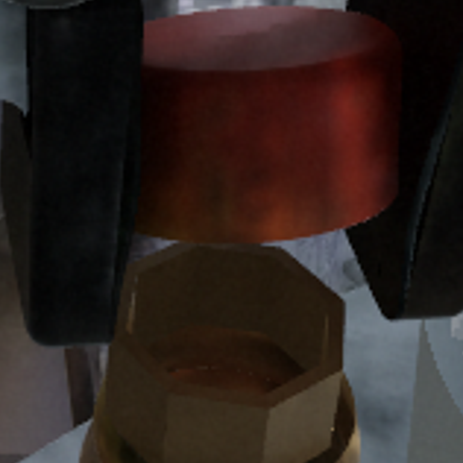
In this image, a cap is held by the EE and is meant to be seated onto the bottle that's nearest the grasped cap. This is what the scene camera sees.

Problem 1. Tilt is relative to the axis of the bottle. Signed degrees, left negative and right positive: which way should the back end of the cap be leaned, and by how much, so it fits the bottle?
+9°
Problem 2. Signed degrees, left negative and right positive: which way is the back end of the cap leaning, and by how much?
-9°
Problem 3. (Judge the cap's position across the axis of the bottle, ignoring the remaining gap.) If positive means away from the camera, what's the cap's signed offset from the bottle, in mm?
+1 mm
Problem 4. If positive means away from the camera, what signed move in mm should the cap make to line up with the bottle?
-1 mm
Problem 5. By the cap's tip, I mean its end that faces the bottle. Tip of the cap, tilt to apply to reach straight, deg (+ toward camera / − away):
-21°
